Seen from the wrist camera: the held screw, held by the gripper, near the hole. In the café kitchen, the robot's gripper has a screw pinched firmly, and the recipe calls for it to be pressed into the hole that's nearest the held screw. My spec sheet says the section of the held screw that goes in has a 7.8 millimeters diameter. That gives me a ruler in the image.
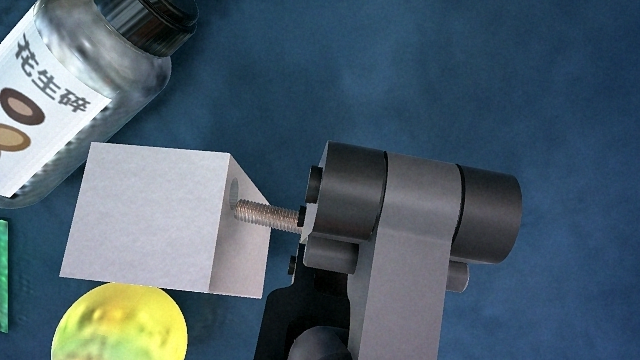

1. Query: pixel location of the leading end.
x=236, y=208

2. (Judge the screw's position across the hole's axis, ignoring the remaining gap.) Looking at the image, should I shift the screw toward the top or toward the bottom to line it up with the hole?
Shift it toward the top of the image.

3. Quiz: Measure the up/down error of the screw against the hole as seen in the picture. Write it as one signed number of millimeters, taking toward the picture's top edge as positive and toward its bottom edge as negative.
-5.3 mm

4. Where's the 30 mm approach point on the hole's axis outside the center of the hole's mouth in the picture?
x=316, y=201

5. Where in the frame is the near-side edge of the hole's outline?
x=229, y=193

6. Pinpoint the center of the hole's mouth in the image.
x=234, y=193

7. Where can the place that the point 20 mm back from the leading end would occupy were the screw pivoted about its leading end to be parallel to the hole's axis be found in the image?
x=293, y=214

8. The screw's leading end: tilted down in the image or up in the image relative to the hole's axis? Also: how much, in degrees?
Up, 7 degrees

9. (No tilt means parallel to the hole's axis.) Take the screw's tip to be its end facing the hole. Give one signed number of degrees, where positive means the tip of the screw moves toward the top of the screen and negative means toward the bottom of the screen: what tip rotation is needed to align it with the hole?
-7

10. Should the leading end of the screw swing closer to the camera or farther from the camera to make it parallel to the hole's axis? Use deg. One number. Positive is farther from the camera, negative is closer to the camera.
4

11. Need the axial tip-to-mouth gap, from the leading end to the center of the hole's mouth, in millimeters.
3.0 mm

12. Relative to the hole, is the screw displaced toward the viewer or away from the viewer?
Toward the viewer

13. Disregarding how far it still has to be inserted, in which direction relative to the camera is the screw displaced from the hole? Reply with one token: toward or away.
toward

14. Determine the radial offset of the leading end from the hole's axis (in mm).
7.7 mm
